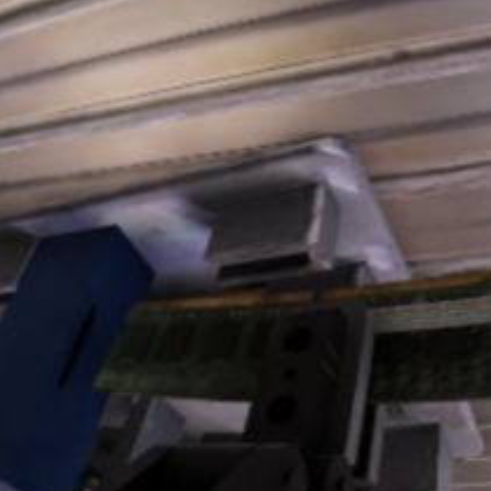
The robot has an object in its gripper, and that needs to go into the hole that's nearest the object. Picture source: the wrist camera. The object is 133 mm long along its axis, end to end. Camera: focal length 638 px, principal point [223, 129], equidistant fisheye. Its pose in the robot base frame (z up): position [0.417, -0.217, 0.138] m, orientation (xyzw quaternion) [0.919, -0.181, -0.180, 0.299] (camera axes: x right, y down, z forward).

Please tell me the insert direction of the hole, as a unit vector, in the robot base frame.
[-1.00, 0.00, 0.00]
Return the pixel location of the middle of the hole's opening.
[78, 345]
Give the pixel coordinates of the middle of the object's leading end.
[114, 345]
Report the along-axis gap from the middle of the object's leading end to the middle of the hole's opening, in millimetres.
14.1 mm
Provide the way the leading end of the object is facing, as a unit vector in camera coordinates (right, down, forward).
[-0.81, 0.21, 0.55]
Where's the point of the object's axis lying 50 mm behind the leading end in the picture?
[263, 345]
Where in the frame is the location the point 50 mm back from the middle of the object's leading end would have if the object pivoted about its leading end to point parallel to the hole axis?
[274, 333]
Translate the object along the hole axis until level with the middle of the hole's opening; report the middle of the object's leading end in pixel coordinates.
[78, 346]
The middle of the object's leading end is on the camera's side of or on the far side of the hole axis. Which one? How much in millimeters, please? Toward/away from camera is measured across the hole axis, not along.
camera's side, 0.1 mm
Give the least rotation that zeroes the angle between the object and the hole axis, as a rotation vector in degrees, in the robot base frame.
[0, 6, -4]
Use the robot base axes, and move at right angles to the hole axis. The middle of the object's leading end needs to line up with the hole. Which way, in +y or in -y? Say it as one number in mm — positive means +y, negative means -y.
0.1
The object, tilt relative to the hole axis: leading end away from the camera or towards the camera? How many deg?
away, 7 degrees
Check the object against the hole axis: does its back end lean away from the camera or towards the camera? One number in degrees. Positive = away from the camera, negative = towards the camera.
-7
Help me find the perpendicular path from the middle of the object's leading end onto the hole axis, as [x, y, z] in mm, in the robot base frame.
[0.0, 0.1, -0.3]
